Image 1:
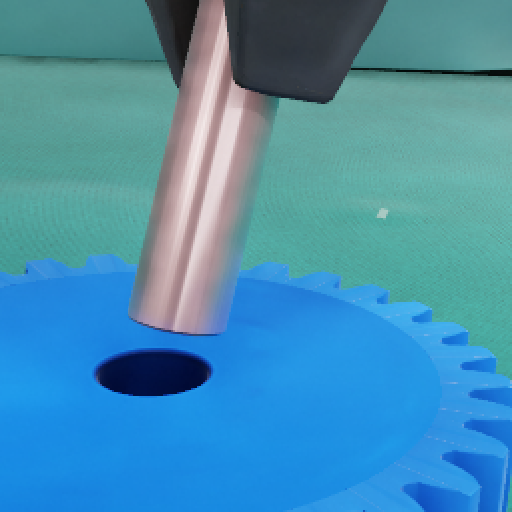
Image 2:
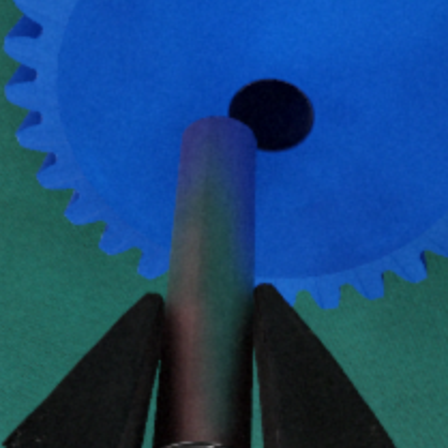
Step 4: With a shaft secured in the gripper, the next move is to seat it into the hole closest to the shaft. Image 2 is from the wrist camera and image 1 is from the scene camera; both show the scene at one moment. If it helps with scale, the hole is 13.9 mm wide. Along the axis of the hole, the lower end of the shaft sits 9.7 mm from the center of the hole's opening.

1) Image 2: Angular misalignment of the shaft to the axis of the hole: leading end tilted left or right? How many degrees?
7 degrees left
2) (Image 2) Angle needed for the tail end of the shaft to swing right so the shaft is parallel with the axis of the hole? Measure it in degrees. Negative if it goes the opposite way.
-7
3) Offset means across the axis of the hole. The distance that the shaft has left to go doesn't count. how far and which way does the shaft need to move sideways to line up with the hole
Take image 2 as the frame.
7.8 mm right
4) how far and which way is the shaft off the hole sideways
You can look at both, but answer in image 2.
7.8 mm left
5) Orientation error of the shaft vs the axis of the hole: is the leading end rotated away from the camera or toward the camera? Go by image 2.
Toward
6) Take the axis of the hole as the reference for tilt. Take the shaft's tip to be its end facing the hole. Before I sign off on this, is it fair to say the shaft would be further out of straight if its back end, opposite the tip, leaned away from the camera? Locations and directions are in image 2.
Yes
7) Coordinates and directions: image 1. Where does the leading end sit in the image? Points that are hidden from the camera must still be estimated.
(176, 324)
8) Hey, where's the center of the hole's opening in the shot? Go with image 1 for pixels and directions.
(154, 371)
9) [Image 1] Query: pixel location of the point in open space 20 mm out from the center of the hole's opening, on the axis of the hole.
(160, 226)
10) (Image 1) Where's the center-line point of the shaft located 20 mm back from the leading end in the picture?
(212, 168)
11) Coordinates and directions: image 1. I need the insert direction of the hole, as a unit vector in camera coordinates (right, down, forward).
[-0.12, 0.97, 0.22]
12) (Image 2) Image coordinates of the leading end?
(219, 140)
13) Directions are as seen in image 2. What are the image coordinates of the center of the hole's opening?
(271, 116)
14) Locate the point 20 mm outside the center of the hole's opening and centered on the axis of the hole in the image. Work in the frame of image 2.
(261, 186)
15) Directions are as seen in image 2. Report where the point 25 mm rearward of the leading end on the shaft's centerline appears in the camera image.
(211, 270)
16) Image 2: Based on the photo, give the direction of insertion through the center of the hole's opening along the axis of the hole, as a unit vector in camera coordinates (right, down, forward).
[0.11, -0.51, 0.85]
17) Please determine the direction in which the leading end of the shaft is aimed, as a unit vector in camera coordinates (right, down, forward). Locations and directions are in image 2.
[0.03, -0.70, 0.72]
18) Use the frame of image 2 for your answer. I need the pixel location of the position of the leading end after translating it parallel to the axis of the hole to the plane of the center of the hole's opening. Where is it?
(226, 109)
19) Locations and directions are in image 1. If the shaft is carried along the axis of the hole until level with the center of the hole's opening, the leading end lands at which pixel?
(173, 395)
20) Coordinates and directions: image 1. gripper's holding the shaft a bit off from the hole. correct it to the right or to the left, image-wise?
to the left
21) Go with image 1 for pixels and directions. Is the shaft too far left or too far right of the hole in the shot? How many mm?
Right, 2.5 mm
